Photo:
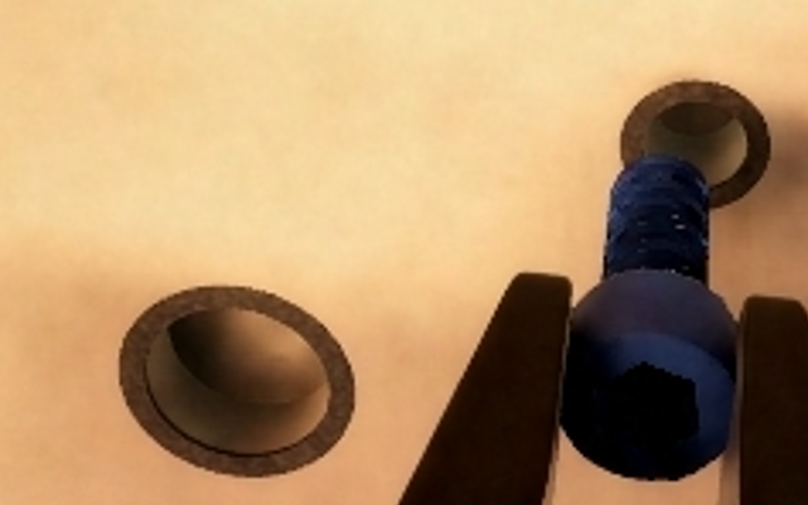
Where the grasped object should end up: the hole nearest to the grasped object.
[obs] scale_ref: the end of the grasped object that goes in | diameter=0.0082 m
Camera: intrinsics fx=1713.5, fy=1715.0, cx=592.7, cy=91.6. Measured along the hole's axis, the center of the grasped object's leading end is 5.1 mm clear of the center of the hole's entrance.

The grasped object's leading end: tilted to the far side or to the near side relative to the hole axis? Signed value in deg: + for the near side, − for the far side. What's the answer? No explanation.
0
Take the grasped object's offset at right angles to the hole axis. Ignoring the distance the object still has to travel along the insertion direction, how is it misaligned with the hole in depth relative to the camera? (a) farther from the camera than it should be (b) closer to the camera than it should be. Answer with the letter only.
a
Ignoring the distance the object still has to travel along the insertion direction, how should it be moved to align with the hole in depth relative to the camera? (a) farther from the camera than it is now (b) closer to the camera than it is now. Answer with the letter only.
b
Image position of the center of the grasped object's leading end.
(659, 197)
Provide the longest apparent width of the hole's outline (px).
105 px
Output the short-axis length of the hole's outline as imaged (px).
91 px
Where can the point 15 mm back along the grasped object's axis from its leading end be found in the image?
(655, 303)
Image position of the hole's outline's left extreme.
(641, 146)
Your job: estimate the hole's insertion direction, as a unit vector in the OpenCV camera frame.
[0.05, -0.47, 0.88]
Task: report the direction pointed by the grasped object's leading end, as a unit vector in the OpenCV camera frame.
[0.06, -0.47, 0.88]
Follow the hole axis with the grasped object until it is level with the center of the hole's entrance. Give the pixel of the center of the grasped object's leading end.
(660, 165)
